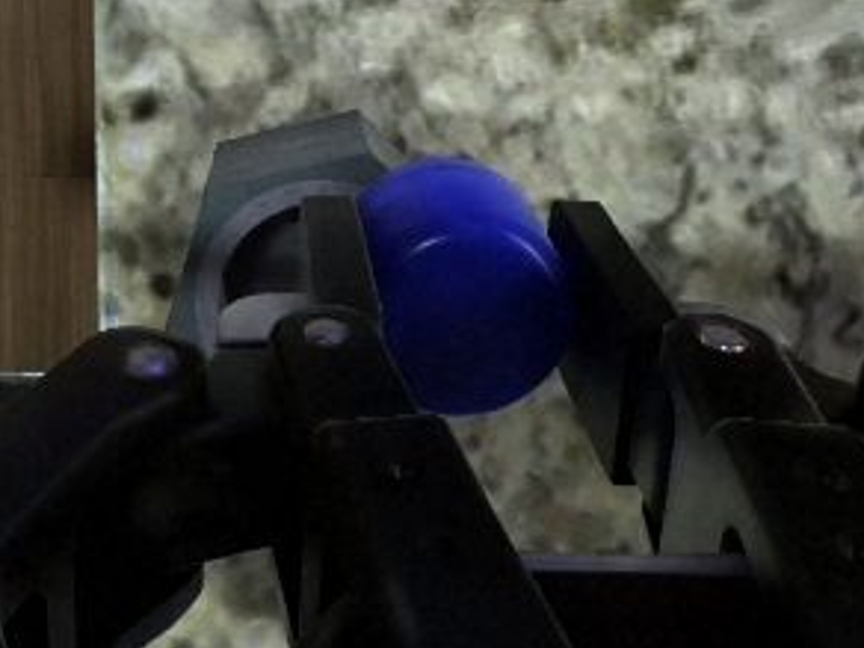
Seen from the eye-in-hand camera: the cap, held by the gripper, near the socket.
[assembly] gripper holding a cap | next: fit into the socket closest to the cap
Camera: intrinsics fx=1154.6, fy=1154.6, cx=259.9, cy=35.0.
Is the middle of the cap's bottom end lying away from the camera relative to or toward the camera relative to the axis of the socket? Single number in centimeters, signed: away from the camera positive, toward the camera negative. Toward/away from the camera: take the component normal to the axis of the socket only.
-0.5
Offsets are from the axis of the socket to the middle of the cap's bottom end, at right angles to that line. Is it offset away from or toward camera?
Toward
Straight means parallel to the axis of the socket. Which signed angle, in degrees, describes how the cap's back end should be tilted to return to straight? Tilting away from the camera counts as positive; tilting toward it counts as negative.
-7°
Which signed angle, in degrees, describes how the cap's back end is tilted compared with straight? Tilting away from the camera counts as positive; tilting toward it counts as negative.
+7°
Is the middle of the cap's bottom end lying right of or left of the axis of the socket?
right
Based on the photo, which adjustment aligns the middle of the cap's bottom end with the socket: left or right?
left
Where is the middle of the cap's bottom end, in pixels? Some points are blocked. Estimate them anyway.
[438, 252]
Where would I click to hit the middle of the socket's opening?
[322, 303]
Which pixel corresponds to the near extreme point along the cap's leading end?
[418, 159]
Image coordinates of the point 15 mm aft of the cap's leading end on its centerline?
[456, 301]
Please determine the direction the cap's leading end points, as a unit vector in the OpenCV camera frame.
[-0.02, -0.26, 0.97]
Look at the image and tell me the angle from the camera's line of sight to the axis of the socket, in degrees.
22
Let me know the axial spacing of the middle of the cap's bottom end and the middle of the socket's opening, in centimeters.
0.4
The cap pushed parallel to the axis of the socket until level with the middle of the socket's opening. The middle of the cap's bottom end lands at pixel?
[435, 244]
